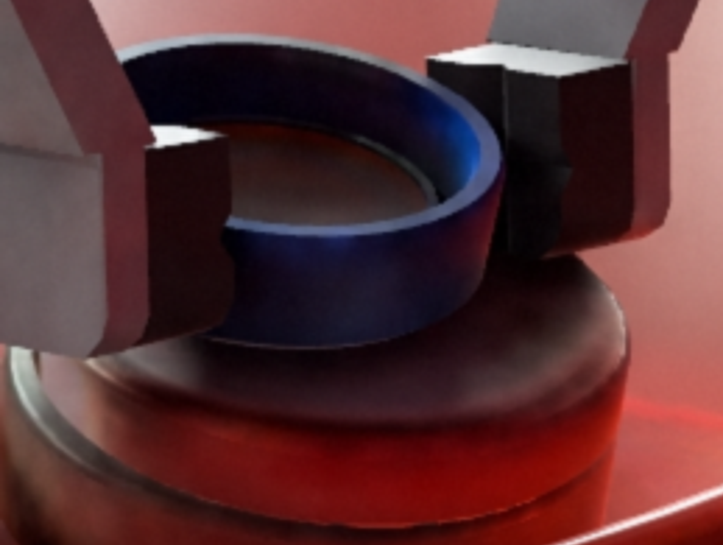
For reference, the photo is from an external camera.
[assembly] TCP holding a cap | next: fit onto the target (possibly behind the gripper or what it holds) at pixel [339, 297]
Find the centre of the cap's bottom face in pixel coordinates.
(265, 248)
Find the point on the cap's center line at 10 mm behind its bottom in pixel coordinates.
(276, 151)
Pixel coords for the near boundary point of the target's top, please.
(322, 445)
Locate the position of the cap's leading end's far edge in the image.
(278, 152)
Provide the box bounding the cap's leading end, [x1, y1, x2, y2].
[44, 148, 483, 356]
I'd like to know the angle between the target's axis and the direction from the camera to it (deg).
62°
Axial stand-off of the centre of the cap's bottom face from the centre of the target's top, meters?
0.0015 m
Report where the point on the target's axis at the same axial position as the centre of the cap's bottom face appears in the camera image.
(341, 282)
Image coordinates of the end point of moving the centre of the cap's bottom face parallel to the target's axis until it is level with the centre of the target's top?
(263, 263)
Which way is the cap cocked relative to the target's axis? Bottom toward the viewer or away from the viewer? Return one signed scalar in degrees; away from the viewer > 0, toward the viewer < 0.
0
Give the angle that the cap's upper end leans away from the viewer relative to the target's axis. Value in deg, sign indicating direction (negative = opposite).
0
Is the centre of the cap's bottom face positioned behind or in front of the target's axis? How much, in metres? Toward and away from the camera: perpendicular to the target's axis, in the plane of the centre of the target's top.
Behind, 0.0047 m
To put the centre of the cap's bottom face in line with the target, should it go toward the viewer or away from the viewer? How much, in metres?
Toward, 0.0047 m
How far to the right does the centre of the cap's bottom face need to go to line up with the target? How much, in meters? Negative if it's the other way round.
0.0072
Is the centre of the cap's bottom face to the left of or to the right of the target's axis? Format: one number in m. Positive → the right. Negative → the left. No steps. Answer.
-0.0072
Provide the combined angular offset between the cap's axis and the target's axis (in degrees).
0°
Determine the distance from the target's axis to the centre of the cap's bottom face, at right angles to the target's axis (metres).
0.0086 m
